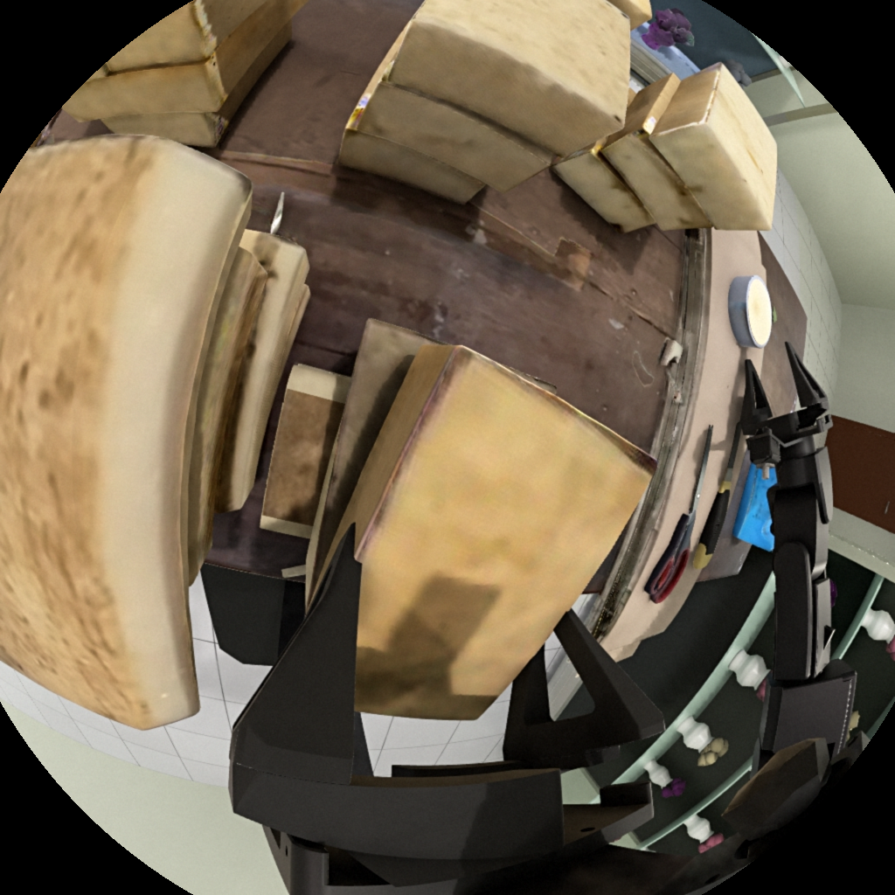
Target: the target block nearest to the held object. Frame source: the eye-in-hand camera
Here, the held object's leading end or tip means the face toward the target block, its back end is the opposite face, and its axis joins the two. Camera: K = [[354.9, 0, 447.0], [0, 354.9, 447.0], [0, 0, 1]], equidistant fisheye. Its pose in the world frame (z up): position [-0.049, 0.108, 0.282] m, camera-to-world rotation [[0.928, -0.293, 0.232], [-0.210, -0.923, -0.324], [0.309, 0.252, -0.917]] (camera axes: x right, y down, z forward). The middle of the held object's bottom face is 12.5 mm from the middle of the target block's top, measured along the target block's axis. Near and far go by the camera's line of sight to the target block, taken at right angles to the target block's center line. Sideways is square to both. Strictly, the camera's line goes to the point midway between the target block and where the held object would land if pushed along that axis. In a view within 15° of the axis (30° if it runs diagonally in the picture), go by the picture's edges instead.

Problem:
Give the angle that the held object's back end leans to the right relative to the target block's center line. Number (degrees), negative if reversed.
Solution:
-4

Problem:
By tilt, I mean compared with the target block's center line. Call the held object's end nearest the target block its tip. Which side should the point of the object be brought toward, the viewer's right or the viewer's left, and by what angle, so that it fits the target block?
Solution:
The viewer's left, 4°

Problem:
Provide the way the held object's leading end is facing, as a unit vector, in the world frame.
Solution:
[0.07, 0.01, -1.00]

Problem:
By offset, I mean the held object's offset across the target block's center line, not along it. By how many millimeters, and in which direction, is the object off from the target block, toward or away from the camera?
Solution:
7.4 mm away from the camera

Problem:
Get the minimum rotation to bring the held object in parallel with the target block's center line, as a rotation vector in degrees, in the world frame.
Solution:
[0, 4, 0]

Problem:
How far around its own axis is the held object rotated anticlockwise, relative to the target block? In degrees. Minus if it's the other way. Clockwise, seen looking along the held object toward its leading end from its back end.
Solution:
-8

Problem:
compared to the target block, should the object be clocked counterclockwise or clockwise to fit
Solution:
counterclockwise
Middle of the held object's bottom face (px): (439,532)
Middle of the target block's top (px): (424,508)
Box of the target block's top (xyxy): [297, 316, 559, 631]
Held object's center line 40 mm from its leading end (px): (466,589)
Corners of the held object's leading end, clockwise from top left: (422,339), (584,429), (451,651), (301,618)
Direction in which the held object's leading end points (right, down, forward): [-0.25, -0.28, 0.93]
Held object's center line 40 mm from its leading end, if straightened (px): (473,585)
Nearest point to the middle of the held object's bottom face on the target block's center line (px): (431,520)
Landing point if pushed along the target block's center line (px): (432,520)
